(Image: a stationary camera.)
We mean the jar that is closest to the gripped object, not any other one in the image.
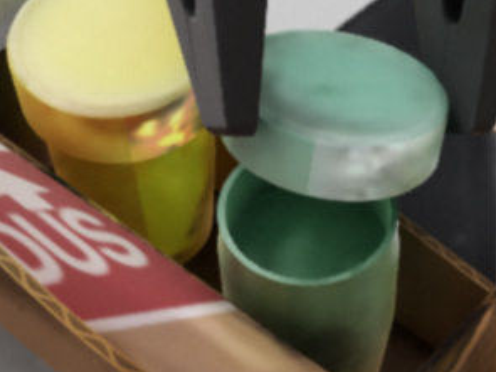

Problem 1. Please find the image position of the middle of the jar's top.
[308, 209]

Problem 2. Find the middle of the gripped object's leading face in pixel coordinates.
[330, 138]

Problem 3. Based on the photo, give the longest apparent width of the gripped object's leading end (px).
222

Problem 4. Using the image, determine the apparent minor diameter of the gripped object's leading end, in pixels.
117

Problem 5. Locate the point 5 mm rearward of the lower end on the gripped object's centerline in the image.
[335, 107]

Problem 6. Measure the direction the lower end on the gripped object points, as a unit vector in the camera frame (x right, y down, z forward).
[-0.22, 0.78, 0.58]

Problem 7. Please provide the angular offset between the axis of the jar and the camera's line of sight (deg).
35.3

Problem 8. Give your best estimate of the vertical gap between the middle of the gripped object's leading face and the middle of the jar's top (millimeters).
7.5

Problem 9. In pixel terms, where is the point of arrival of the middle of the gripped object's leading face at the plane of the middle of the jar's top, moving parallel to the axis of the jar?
[330, 170]

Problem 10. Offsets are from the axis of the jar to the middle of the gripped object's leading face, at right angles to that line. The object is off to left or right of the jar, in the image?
Right

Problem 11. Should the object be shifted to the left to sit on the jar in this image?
Yes

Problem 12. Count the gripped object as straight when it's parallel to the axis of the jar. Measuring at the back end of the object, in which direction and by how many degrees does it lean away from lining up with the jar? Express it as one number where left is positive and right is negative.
-8.4°

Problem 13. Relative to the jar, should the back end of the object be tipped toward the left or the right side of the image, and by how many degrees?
Toward the left side, 8.4 degrees

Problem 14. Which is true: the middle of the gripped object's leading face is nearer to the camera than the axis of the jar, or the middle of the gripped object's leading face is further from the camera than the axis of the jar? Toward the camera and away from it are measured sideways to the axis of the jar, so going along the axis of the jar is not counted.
further

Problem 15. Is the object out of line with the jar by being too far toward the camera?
No

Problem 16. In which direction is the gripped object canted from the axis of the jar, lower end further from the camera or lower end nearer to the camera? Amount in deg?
19.5° nearer
